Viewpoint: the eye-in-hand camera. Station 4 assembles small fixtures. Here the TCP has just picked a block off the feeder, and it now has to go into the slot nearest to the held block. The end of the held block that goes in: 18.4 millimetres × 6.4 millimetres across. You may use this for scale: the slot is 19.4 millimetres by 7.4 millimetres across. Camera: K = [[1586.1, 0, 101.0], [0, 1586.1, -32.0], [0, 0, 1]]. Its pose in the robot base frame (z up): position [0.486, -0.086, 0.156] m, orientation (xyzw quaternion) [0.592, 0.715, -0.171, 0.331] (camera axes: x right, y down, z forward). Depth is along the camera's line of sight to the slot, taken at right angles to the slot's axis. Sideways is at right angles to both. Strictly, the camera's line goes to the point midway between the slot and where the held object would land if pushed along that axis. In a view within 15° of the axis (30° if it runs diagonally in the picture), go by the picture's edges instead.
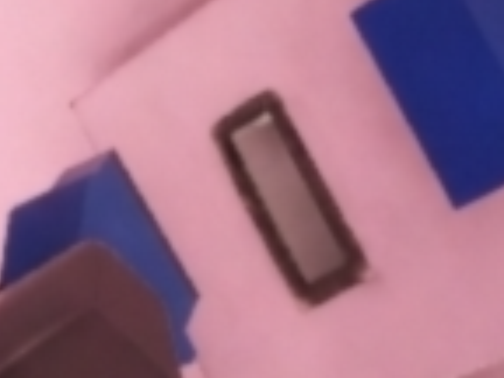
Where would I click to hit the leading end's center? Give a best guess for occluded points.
(131, 233)
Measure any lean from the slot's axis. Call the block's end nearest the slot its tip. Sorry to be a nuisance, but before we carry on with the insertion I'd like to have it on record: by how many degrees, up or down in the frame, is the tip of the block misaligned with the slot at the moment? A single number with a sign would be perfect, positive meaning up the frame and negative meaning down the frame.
+18°
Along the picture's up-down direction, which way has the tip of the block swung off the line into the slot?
Upward
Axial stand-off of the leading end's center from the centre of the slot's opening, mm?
23.2 mm
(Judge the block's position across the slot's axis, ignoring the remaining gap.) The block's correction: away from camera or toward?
Toward the camera.
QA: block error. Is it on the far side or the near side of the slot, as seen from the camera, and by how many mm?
Far side, 1.8 mm
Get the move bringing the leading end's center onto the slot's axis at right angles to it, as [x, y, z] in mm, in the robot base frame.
[1.3, 3.2, 0.0]
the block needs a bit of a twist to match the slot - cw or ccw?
ccw
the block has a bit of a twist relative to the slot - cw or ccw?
cw
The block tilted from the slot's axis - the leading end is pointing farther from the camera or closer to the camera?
farther
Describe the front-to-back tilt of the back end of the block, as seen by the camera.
Leaning toward the camera
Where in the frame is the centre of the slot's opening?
(285, 199)
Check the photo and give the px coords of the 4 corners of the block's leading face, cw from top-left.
(63, 170), (114, 147), (200, 296), (149, 317)
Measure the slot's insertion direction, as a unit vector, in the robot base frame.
[0.00, 0.00, -1.00]
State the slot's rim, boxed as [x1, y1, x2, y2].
[225, 110, 348, 287]
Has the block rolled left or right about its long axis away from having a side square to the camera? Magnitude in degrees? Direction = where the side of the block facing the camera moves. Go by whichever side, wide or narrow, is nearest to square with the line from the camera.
33° right
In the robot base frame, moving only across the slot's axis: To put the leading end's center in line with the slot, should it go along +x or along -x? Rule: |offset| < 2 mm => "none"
none
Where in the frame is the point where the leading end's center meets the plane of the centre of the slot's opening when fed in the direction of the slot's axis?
(264, 179)
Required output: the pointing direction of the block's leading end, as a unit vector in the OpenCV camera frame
[0.27, -0.28, 0.92]
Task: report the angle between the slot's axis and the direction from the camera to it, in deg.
40
